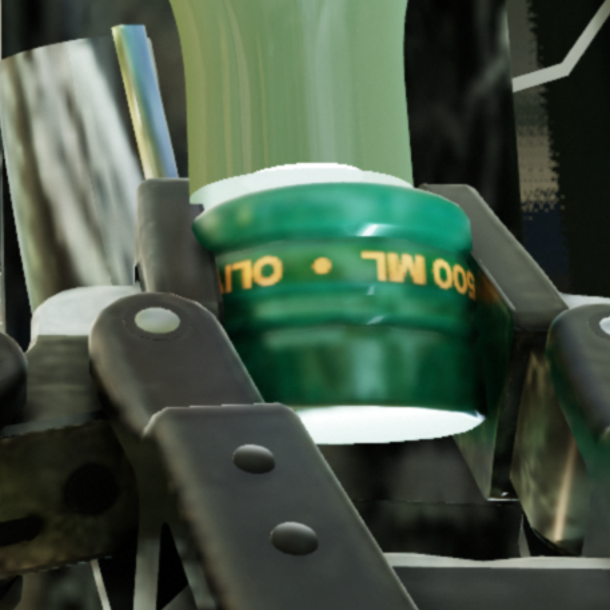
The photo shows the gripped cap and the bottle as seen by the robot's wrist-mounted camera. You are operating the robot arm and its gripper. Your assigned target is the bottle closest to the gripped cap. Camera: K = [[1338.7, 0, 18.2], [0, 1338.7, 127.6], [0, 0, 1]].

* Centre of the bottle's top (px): (299, 197)
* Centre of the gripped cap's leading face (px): (325, 220)
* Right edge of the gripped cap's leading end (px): (468, 214)
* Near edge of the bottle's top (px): (297, 168)
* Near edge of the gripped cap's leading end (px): (324, 178)
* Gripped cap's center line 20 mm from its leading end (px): (336, 397)
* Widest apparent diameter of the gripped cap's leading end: 280 px
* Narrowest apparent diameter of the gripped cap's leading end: 77 px
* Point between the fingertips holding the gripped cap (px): (295, 251)
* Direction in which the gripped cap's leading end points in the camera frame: [0.02, -0.94, 0.35]
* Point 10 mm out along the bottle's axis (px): (304, 283)
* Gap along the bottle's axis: 2.8 mm
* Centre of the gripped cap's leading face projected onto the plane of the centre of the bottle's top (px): (324, 196)

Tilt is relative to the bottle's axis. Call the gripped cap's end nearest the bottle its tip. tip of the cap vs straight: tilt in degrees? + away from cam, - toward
+3°

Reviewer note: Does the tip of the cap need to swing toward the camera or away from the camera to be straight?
The tip needs to swing 3° toward the camera.

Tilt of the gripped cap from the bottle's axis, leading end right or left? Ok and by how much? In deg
0°

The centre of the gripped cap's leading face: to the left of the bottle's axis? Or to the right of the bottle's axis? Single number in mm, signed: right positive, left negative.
2.7

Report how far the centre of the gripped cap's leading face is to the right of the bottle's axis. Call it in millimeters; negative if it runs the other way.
2.7
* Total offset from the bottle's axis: 2.7 mm
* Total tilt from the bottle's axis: 3°
